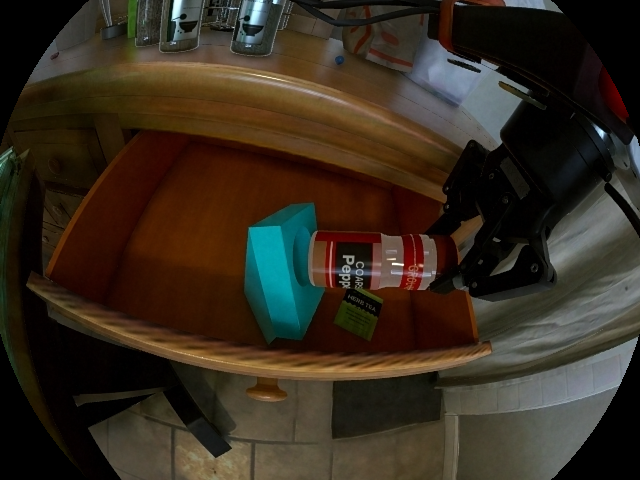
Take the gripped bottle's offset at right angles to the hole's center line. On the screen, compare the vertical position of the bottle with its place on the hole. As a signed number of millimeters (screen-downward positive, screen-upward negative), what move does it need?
-1.7 mm

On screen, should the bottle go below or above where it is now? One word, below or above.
above

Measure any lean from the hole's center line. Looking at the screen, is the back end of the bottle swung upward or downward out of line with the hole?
downward

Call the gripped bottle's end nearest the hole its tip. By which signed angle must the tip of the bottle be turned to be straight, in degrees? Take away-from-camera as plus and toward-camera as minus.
+6°
